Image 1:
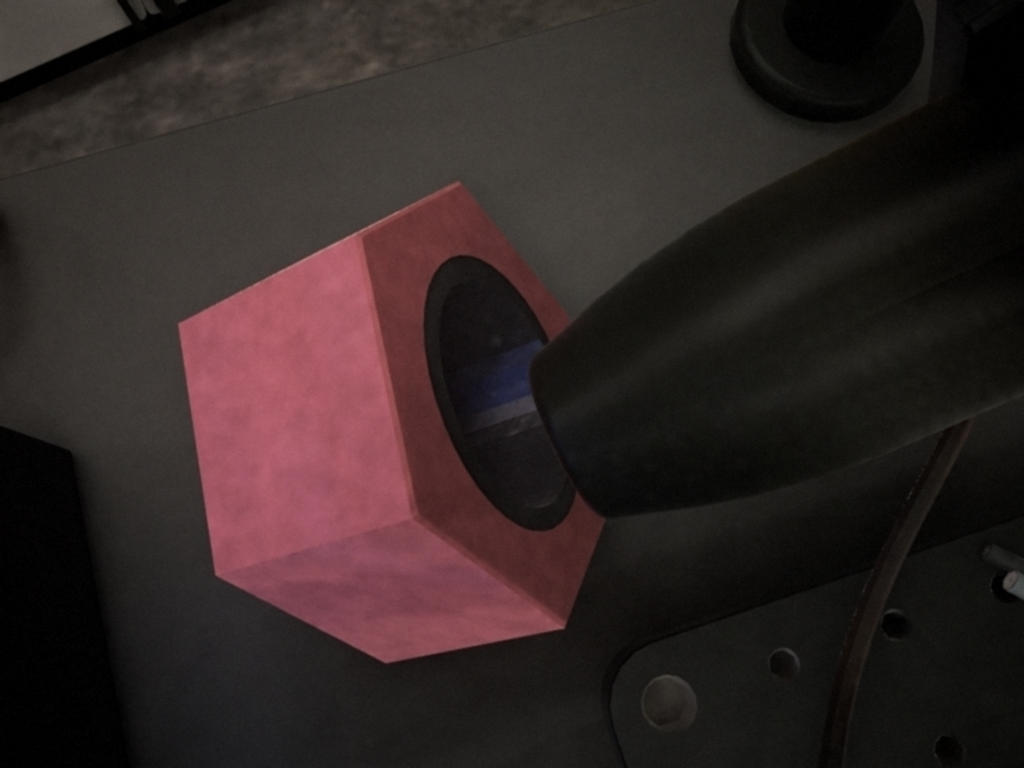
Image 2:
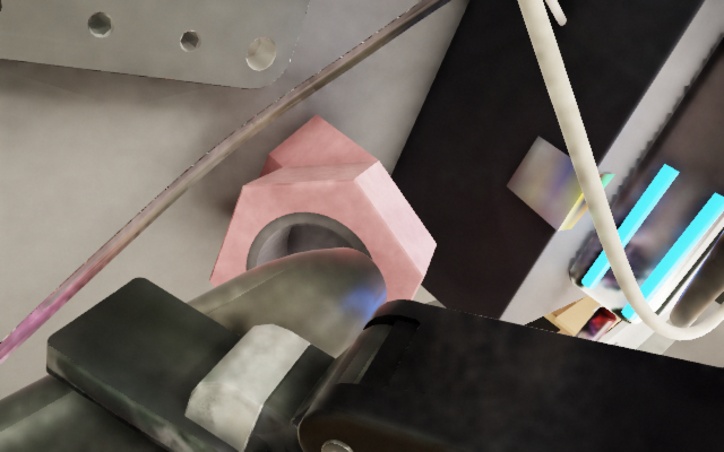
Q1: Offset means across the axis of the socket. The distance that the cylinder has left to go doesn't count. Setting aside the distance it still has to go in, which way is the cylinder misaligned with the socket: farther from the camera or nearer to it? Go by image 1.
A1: Nearer

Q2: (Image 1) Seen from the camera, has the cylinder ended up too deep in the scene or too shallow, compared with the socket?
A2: Too shallow

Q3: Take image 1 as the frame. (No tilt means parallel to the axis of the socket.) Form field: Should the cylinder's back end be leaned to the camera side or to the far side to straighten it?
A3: The back end should be leaned 15° to the camera side.

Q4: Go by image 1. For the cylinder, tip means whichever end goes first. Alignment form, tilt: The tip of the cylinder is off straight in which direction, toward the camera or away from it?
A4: The tip is off straight by 15° toward the camera.

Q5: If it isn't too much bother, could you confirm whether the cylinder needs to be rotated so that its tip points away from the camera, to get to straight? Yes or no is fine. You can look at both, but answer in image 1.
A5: Yes

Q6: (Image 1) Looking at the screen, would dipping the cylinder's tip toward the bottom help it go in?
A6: No

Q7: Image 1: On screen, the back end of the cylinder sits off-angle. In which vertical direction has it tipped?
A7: Up

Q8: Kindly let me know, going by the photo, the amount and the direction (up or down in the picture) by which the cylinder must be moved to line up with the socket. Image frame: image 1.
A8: Up, 10.1 mm
